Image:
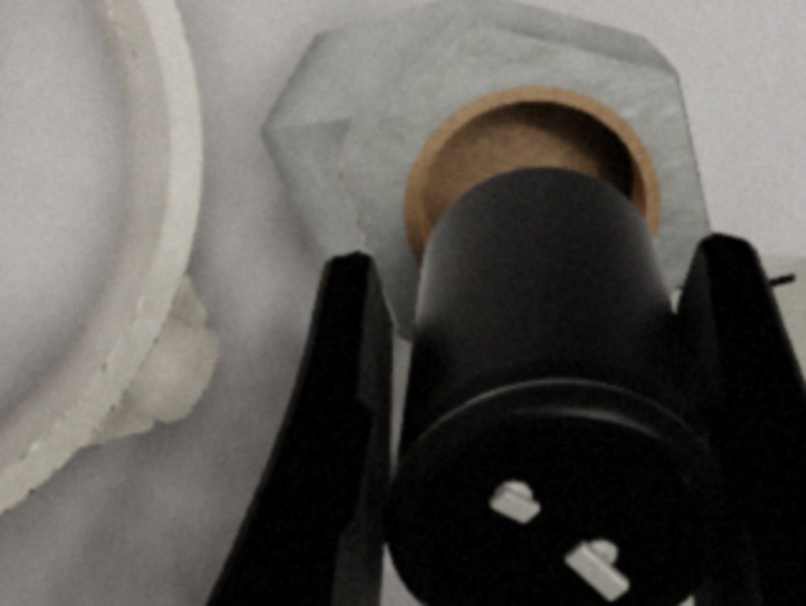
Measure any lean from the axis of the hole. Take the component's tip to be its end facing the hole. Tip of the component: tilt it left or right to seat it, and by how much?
Left by 4°

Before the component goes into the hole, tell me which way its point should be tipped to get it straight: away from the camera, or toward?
Away
